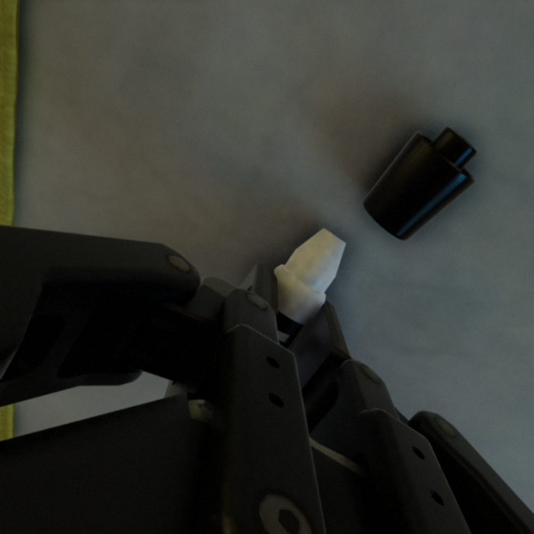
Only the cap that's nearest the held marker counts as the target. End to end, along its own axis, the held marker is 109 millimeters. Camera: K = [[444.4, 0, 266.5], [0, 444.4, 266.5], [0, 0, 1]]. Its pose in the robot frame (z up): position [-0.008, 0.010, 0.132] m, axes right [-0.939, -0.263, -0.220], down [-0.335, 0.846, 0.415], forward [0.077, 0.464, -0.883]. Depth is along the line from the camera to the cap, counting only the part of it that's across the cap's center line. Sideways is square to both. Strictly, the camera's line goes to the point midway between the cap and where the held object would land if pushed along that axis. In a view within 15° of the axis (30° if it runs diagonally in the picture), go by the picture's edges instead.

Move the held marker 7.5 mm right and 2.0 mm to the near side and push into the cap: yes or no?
No. Tilt the held marker's tail end 7° left and 19° to the far side, pivoting on its leading end. Then make that move, and guide it straight in.
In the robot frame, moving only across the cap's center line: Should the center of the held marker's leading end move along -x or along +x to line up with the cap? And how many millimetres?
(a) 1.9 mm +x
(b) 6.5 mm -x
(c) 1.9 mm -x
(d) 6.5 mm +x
b
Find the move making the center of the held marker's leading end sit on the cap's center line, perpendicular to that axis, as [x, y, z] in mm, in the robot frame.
[-6.5, 2.4, 3.5]
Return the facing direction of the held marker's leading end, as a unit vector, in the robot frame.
[-0.26, -0.90, -0.33]
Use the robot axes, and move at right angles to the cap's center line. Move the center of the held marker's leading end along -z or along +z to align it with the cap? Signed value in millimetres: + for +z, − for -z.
+3.5
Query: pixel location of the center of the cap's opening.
(385, 220)
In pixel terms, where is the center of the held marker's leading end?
(334, 235)
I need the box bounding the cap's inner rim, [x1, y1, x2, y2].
[364, 202, 405, 238]
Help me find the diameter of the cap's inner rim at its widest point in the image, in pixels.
53
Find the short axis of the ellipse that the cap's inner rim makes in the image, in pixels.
13
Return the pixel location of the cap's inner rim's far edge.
(388, 215)
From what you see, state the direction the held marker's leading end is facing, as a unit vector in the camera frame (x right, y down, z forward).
[0.56, -0.82, -0.14]
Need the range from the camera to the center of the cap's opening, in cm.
12.8 cm
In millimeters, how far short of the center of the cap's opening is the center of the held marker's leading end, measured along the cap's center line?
13.7 mm
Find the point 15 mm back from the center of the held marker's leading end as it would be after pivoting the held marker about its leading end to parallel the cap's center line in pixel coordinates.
(304, 269)
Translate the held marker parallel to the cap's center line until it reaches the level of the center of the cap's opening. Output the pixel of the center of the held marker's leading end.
(365, 201)
